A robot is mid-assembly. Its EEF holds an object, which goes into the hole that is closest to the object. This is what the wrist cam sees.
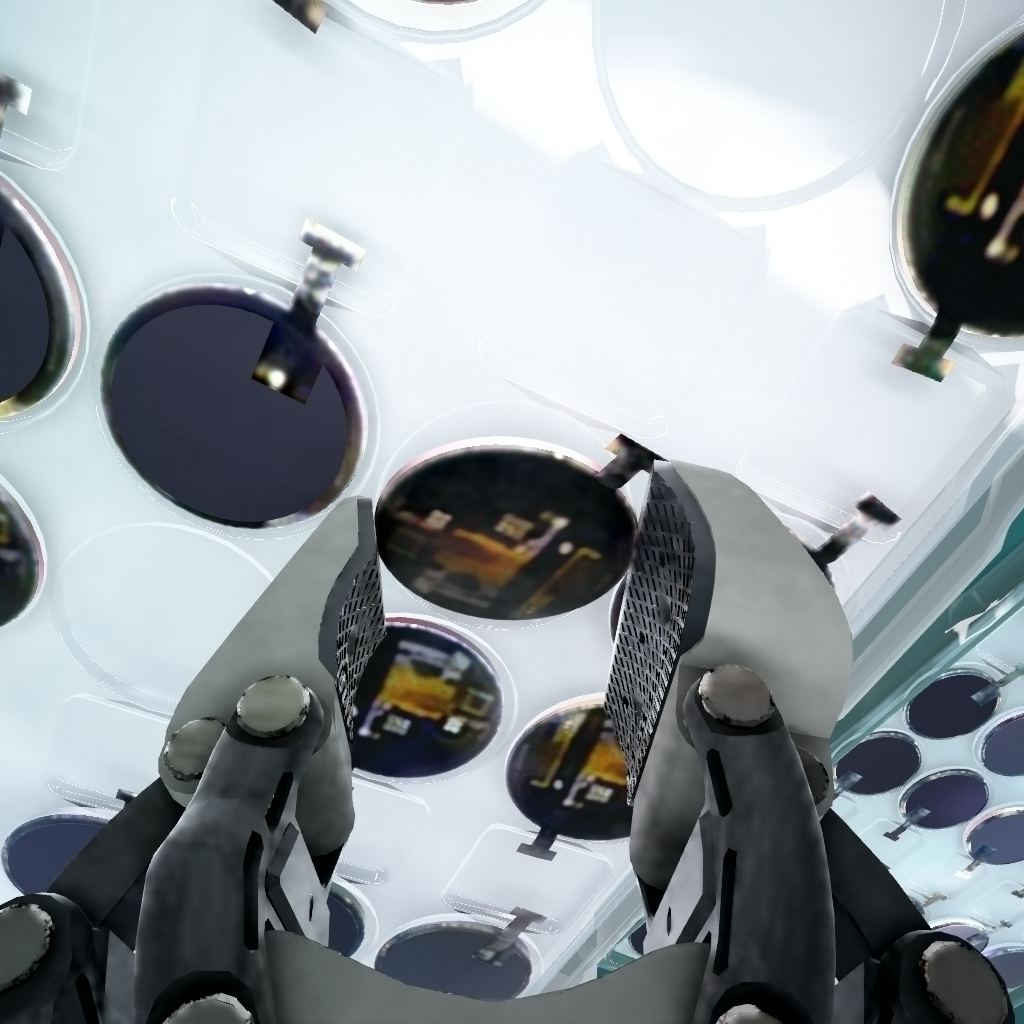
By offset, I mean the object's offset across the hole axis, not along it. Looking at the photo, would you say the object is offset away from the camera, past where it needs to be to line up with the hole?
No
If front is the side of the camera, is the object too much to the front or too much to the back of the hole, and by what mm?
Too much to the front, 3.0 mm.
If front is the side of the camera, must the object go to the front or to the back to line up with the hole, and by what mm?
To the back, 3.0 mm.
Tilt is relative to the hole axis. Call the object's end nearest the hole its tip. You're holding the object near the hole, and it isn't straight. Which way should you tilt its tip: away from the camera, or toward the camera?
away
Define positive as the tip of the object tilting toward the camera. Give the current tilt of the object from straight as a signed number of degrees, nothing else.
18
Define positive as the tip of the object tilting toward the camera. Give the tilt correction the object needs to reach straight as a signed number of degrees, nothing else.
-18
